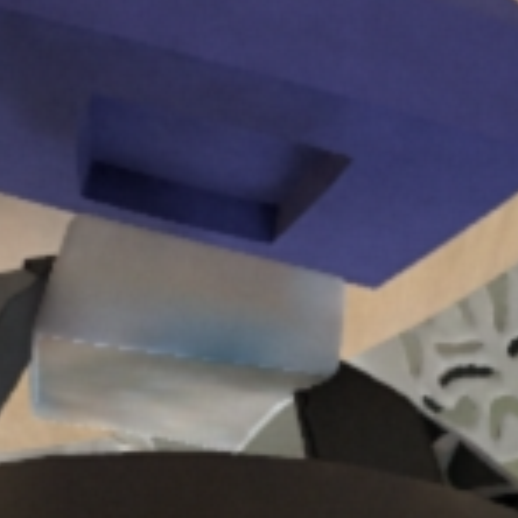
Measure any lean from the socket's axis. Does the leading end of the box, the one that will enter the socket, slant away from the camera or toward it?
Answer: away
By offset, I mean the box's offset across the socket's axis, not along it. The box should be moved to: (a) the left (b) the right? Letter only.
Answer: a
